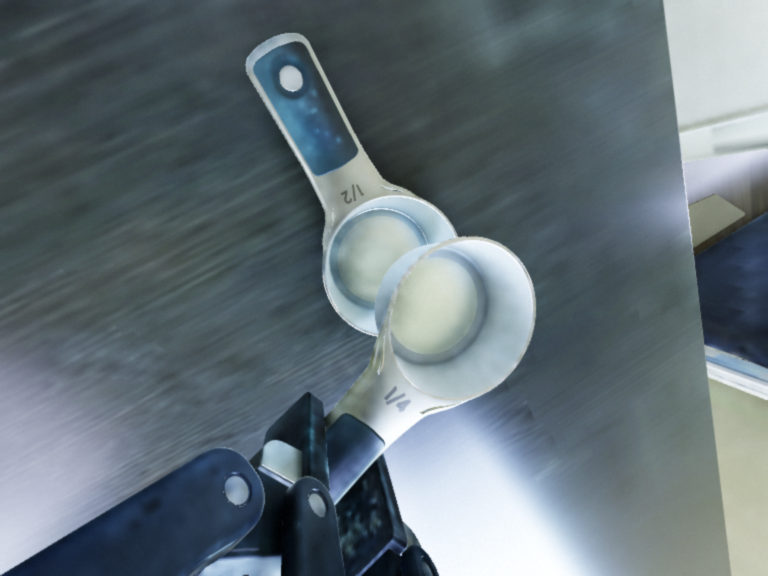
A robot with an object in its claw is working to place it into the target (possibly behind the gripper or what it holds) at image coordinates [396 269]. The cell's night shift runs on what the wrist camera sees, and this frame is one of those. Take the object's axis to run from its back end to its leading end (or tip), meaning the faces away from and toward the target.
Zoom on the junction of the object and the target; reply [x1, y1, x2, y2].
[270, 150, 610, 490]
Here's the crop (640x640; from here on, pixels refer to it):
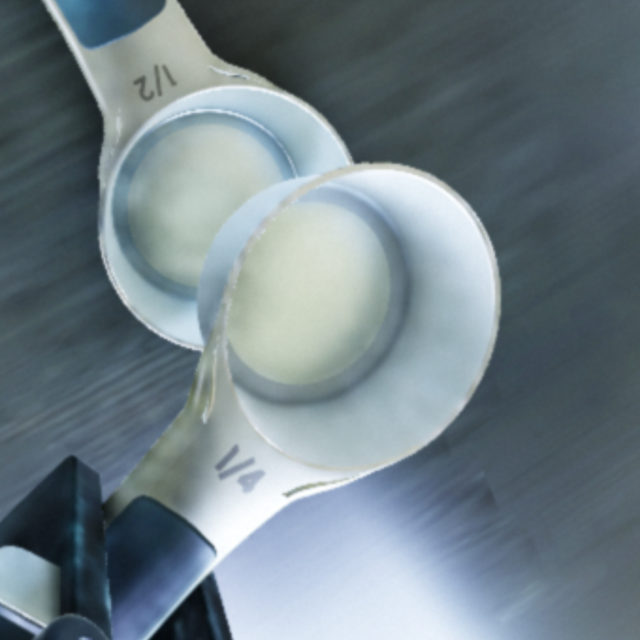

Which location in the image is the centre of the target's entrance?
(238, 225)

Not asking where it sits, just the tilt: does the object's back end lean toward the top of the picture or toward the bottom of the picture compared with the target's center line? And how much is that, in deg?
Up, 4°

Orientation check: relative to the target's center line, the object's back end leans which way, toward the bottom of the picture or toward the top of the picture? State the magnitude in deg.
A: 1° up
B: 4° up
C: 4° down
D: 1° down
B

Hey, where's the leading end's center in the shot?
(307, 294)

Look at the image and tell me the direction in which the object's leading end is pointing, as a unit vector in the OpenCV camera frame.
[-0.29, -0.16, 0.95]

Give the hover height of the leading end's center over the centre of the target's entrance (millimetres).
26 mm

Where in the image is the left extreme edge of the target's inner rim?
(103, 230)

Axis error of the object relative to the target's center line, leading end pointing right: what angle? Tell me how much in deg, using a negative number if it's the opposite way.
-3

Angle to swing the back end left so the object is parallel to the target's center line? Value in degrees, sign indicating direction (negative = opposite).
3

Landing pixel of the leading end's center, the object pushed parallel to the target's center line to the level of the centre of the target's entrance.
(270, 267)

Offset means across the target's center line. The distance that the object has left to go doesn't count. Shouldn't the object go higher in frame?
Yes

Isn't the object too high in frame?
No

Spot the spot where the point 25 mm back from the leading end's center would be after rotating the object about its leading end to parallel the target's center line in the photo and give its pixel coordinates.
(361, 333)

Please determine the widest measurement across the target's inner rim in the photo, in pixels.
263 px

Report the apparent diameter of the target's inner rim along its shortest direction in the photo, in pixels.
247 px

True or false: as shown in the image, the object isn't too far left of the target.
True

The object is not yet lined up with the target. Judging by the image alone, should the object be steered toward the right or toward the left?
Toward the left
